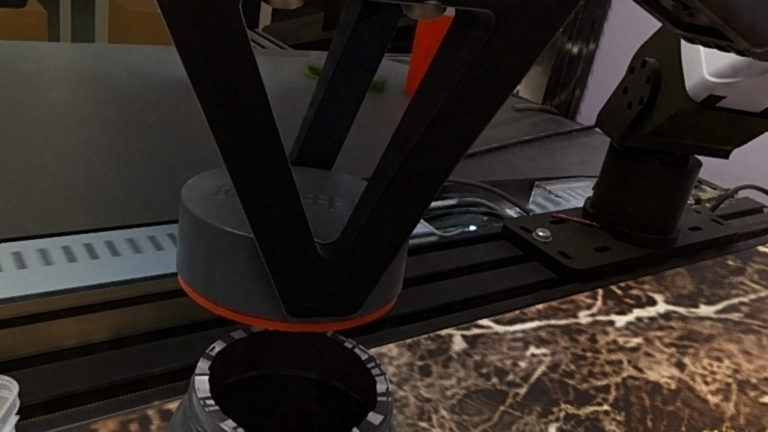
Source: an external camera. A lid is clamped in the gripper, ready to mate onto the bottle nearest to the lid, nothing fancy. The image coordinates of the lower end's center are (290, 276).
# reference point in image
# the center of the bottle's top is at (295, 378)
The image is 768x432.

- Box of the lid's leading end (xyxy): [177, 234, 397, 332]
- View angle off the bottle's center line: 52°
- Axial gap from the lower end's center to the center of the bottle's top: 17 mm
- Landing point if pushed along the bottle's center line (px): (281, 338)
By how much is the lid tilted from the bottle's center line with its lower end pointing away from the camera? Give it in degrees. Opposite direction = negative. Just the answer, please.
-5
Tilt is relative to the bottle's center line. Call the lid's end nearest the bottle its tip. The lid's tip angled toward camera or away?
toward
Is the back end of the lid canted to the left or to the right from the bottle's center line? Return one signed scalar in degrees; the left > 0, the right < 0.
1
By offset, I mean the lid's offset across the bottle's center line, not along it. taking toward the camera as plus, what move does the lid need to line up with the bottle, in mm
+15 mm
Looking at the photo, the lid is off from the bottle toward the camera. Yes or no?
No
